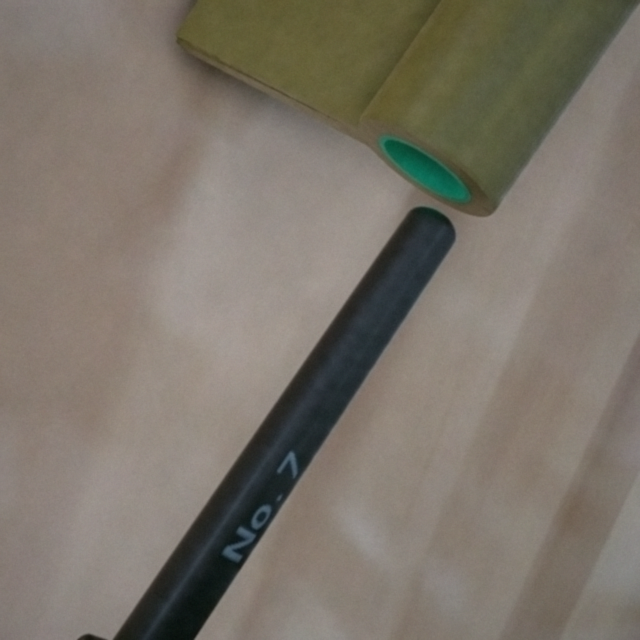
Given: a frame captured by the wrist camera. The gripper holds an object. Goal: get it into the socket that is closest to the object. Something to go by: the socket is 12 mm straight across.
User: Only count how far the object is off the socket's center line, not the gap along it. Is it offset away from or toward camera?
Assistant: Away

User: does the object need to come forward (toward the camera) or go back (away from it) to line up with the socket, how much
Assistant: forward, 1.3 mm

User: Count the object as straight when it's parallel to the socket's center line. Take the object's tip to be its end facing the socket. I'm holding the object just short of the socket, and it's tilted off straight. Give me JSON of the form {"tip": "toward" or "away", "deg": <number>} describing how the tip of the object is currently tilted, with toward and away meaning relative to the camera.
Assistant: {"tip": "away", "deg": 8}

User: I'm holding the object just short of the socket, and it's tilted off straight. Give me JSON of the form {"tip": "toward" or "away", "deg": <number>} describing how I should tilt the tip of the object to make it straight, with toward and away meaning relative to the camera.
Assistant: {"tip": "toward", "deg": 8}

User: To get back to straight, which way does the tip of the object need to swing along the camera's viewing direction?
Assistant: Toward the camera

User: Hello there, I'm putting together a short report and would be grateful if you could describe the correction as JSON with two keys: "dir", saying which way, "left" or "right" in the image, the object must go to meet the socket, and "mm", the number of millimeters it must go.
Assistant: {"dir": "left", "mm": 4.8}
